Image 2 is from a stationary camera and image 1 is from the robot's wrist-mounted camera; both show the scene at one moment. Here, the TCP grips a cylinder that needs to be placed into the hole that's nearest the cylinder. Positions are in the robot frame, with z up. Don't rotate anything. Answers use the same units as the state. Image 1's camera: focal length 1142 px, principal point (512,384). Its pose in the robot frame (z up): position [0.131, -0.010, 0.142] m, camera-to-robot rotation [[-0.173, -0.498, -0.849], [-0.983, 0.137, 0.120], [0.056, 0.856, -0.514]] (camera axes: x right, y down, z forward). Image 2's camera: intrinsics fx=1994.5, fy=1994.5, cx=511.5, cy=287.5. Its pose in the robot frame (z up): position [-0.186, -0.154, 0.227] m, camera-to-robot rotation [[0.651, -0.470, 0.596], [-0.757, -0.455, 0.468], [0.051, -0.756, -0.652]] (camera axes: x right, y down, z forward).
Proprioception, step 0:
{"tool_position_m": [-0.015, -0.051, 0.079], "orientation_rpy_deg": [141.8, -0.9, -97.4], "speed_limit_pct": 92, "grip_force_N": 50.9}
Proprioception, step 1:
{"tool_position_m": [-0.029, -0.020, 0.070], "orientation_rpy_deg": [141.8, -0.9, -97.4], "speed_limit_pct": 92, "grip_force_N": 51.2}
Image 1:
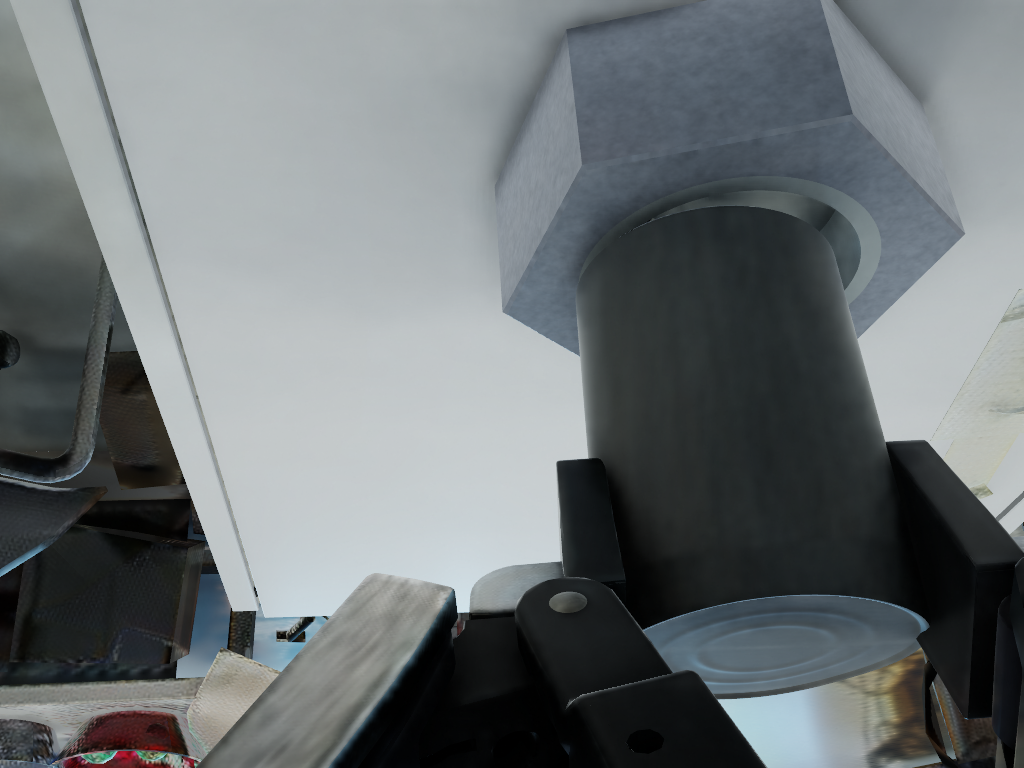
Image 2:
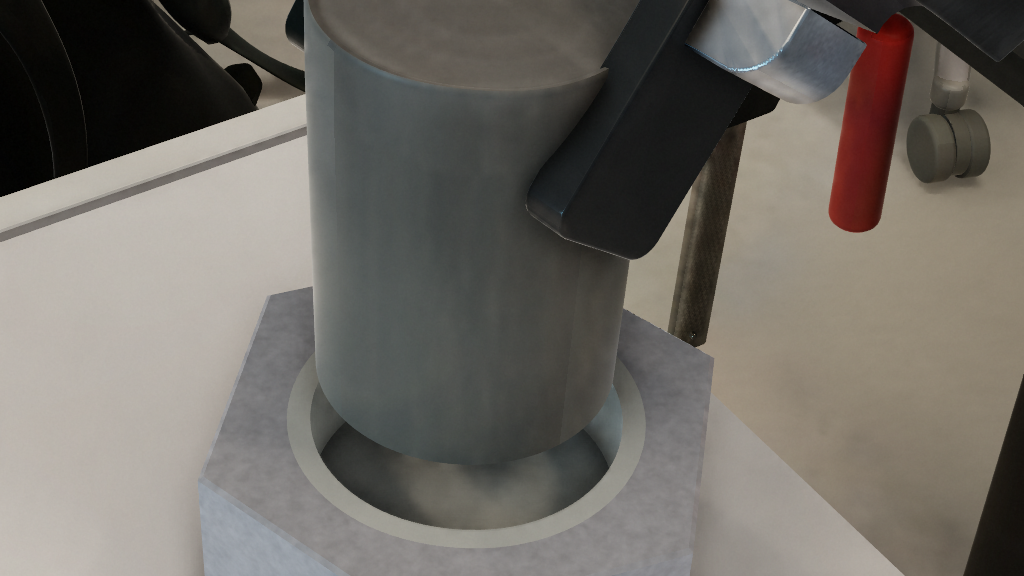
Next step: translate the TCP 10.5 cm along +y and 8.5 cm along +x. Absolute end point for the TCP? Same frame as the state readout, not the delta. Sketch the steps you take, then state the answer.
Now at [-0.029, -0.020, 0.070]
Move by [0.085, 0.105, 0.000]
x: -0.029 + 0.085 = 0.056
y: -0.020 + 0.105 = 0.085
z: 0.070 + 0.000 = 0.070
Final answer: [0.056, 0.085, 0.070]
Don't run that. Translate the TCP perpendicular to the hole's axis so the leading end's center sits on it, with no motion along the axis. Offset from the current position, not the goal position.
[-0.004, -0.004, 0.000]
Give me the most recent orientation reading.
[141.8, -0.9, -97.4]
